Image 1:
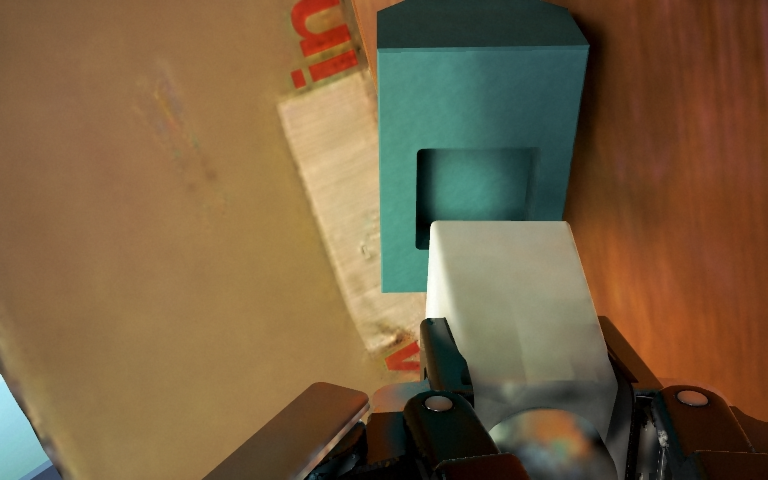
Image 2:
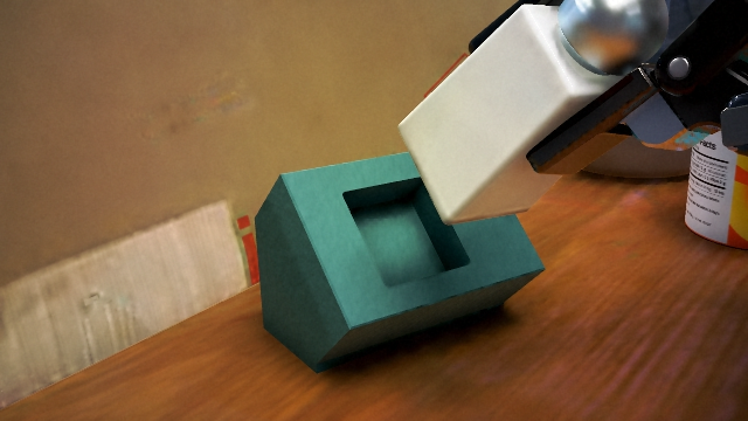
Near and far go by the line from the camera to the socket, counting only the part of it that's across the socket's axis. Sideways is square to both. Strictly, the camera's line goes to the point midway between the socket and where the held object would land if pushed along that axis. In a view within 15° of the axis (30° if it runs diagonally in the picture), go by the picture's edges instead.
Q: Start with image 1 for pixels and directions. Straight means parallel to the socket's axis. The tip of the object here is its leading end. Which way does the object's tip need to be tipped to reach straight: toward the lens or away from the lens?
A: Toward the lens, by 4°.
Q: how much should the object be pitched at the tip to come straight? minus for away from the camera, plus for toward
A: +4°
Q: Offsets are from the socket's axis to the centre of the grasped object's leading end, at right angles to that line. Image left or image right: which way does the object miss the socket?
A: Image right
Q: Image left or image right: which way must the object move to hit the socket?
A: Image left
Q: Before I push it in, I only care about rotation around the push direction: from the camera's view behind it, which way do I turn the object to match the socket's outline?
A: Counterclockwise
